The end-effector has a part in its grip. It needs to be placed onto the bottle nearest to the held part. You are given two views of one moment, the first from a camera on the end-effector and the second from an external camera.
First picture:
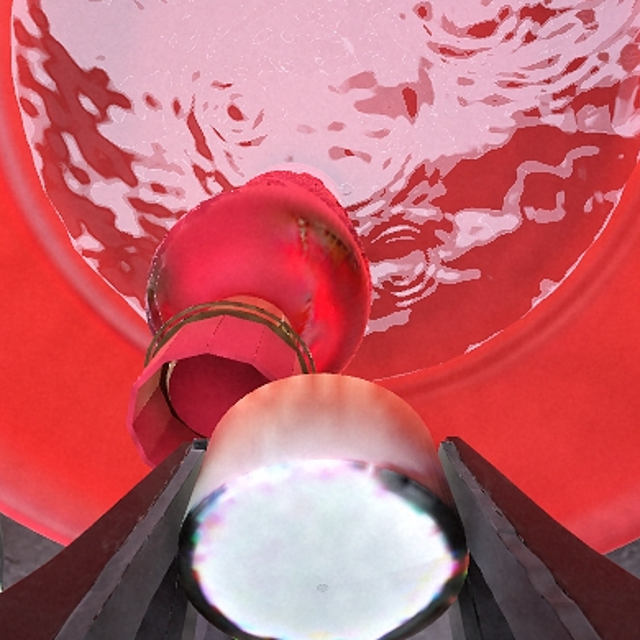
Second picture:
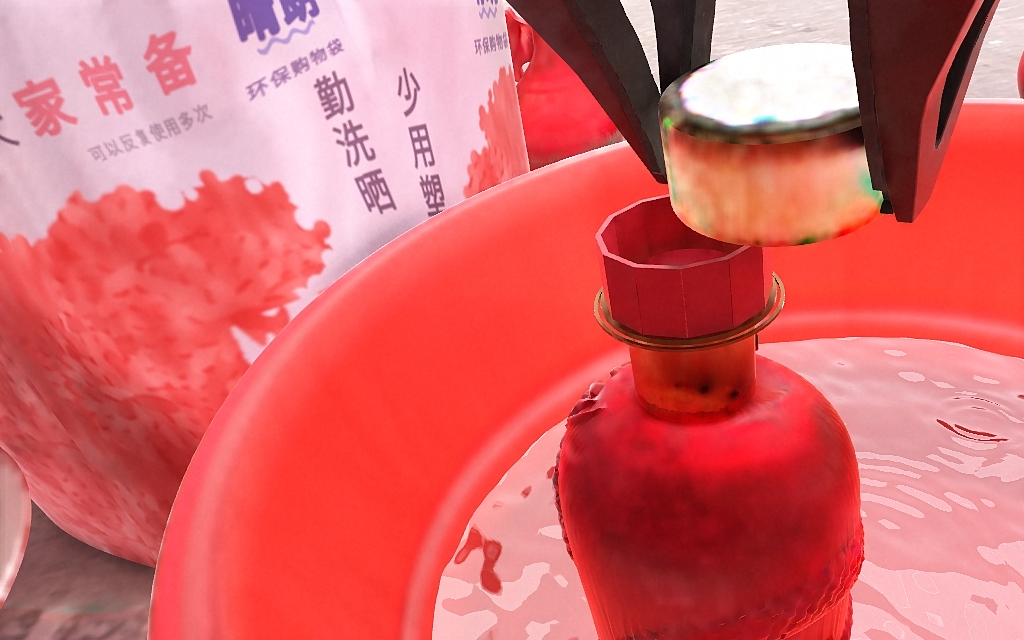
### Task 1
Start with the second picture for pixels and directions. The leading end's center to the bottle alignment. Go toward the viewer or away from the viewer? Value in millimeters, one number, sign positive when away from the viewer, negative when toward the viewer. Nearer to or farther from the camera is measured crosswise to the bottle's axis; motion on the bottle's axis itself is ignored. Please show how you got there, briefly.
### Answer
The second picture: leading end at (781, 189), bottle at (680, 227)
The first picture: leading end at (321, 466), bottle at (213, 427)
Let g be the gap along the axis, d the offset away from the second picture's camera, and s the offset to the right in the second picture
s ≈ 21.9 mm
In the second picture it looks 5.5 mm out along the axis: 0.9 g + 0.44 d - 0.03 s = 5.5
In the first picture it looks 0.3 mm out along the axis: 0.62 g - 0.5 d - 0.61 s = 0.3
Solving: g = 12.6 mm, d = -11.7 mm
Final answer: 11.7
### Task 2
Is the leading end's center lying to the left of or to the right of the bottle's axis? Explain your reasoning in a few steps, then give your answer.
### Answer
Leading end at (781, 189), bottle at (680, 227)
Gap along the axis ≈ 12.5 mm
Pushed straight on, it lands at (782, 242)
Its miss has a component of 100.7 px to the right
Scale that way ≈ 4.59 px/mm
Offset = 100.7 / 4.59 = 21.9 mm
Final answer: right
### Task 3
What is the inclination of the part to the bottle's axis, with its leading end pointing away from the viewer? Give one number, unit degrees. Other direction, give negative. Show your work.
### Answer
If it were straight, the part would be seen about 66° from end-on
It's seen about 61° from end-on
Its tail end leans 66 - 61 = 5° toward the viewer, so its leading end points away from the viewer
Final answer: 5
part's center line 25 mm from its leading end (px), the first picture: (321, 589)
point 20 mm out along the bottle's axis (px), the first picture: (188, 492)
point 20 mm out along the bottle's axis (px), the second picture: (673, 146)
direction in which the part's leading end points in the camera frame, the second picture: [0.21, 0.79, 0.57]
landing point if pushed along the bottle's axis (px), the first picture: (322, 428)
